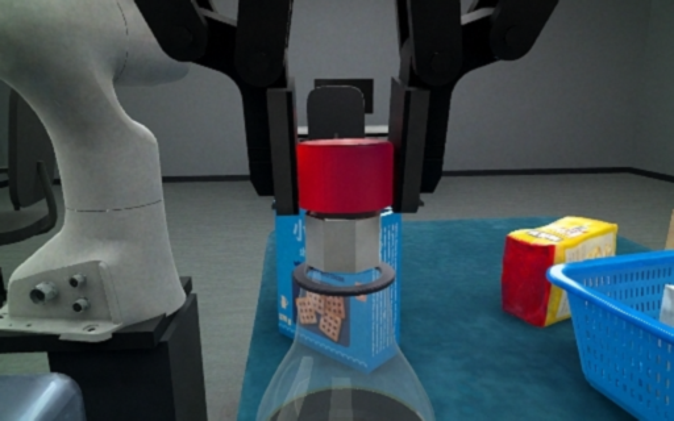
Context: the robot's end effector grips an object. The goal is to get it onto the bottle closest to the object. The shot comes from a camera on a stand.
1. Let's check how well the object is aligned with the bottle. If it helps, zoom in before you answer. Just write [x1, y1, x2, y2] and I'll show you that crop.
[260, 120, 400, 260]
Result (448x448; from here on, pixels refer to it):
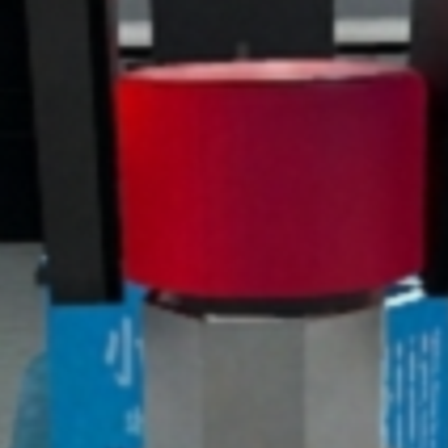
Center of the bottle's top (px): (265, 291)
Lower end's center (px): (271, 264)
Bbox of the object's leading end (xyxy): [119, 237, 424, 297]
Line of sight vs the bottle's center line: 77°
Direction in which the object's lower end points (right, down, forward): [0.02, 0.98, 0.21]
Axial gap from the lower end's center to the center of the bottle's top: 2.2 mm
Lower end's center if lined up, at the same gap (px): (265, 270)
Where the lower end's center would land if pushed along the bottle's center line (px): (271, 285)
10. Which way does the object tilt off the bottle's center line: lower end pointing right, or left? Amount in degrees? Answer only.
Right, 1°
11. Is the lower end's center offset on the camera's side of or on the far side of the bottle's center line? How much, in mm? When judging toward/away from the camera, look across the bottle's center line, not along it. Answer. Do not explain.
Far side, 2.4 mm
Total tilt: 1°
